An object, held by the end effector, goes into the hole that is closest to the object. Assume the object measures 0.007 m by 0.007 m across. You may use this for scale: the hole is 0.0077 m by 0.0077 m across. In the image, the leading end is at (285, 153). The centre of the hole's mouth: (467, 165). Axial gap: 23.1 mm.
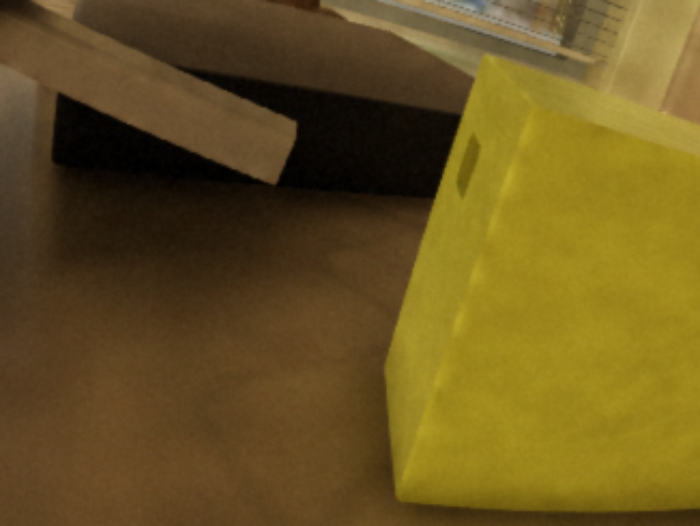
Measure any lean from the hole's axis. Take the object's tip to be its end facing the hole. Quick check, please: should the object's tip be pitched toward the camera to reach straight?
Yes
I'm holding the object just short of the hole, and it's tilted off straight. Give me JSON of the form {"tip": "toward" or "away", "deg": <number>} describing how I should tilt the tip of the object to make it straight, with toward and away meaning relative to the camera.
{"tip": "toward", "deg": 10}
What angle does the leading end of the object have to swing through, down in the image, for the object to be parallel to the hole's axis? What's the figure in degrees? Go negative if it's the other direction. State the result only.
-7
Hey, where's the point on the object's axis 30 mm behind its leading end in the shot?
(73, 59)
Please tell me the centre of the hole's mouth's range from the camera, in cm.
8.1 cm
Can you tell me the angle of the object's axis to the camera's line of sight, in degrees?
84°
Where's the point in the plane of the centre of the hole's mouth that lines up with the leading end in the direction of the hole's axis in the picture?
(458, 198)
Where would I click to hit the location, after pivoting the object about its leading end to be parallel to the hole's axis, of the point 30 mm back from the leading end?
(74, 92)
